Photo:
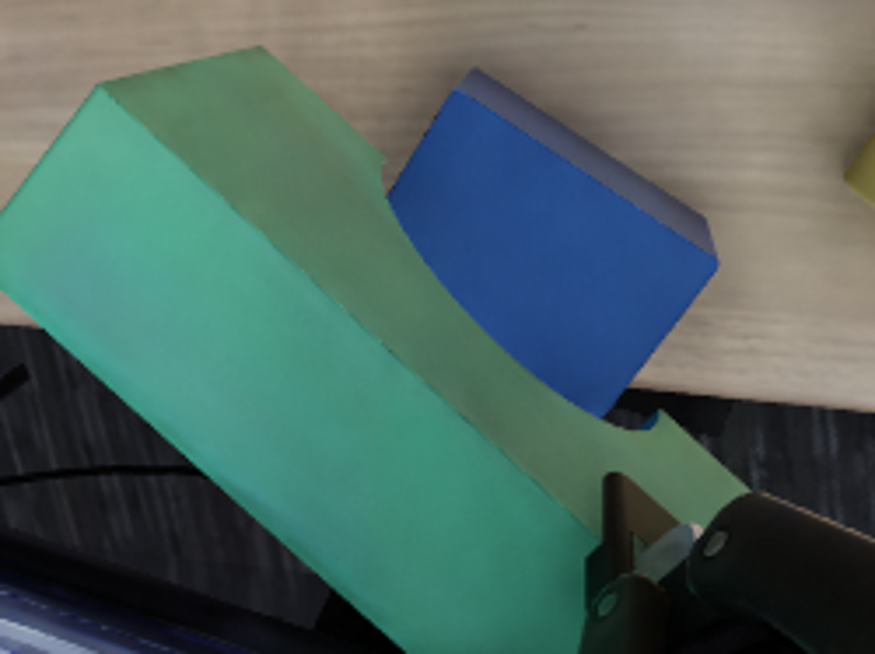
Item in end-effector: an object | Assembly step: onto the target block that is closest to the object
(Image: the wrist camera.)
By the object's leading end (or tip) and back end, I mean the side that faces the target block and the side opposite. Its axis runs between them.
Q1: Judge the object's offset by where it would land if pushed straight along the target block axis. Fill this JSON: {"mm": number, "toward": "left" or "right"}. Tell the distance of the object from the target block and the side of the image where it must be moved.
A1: {"mm": 4.3, "toward": "right"}

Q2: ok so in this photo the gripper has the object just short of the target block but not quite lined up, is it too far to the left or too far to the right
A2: too far to the left

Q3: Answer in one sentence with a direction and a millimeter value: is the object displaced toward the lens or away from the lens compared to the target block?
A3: It is displaced 1.4 mm away from the lens.

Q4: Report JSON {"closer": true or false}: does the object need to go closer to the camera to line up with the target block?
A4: {"closer": true}

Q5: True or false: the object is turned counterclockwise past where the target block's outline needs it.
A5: False

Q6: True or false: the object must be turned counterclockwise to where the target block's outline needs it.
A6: True

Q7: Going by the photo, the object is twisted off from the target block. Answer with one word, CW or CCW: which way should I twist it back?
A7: CCW
